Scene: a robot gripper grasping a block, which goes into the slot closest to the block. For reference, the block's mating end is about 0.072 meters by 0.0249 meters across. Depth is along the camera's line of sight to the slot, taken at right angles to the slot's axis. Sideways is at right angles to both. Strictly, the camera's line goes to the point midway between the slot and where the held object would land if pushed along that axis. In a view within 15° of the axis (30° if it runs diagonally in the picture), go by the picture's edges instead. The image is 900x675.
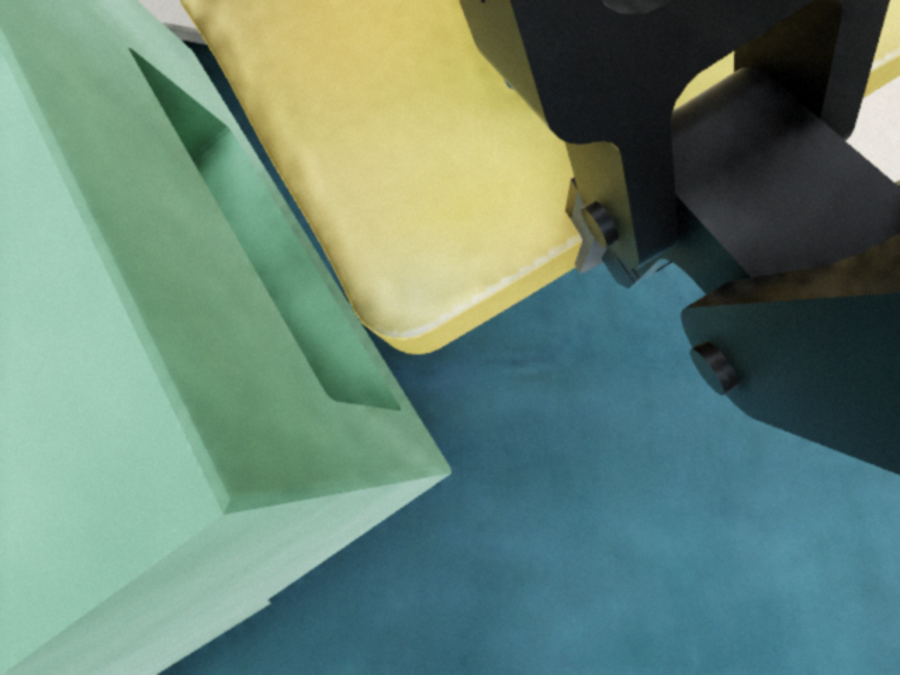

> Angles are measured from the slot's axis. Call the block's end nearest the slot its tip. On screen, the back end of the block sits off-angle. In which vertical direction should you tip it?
Up
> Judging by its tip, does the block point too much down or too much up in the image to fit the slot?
up
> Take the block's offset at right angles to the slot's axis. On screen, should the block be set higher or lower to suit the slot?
lower
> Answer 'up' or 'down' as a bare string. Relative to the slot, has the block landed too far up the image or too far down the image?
up
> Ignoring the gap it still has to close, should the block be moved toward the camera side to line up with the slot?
No
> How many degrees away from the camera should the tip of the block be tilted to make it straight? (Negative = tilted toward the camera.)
6°
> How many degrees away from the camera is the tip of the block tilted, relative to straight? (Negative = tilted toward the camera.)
-6°
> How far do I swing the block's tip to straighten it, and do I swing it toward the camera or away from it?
6°, away from the camera
